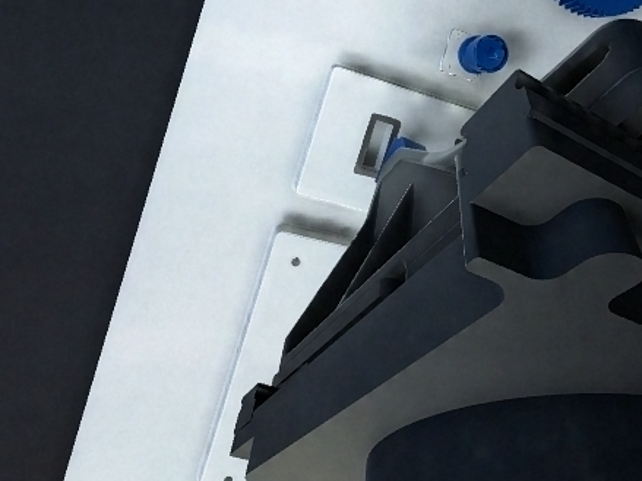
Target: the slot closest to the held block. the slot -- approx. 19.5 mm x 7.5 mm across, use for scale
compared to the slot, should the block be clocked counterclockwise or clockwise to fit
counterclockwise
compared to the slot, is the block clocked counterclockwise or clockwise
clockwise
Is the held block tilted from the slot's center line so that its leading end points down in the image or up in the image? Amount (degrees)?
Hard to tell from this view: probably between 13° up and 16° down. A closer look or another angle would help.
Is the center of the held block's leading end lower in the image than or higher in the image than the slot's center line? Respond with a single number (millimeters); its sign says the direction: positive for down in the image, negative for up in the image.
5.3
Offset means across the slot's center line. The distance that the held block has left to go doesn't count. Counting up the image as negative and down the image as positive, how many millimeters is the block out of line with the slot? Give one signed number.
+5.3 mm
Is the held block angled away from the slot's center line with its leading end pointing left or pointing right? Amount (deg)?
Can't tell exactly from this view: somewhere between 10° left and 19° right. A closer look or another angle would help.
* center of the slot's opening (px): (377, 146)
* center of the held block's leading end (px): (392, 162)
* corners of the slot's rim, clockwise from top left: (376, 119), (394, 125), (379, 173), (361, 168)
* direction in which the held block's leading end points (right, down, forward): [-0.29, -0.14, 0.95]
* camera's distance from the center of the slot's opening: 19.2 cm
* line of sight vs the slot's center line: 14°
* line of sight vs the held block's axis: 21°
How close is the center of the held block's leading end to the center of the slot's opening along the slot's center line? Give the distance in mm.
Can't tell exactly from nearly end-on: roughly 0 to 17 mm. A side view would help.
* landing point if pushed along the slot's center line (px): (389, 159)
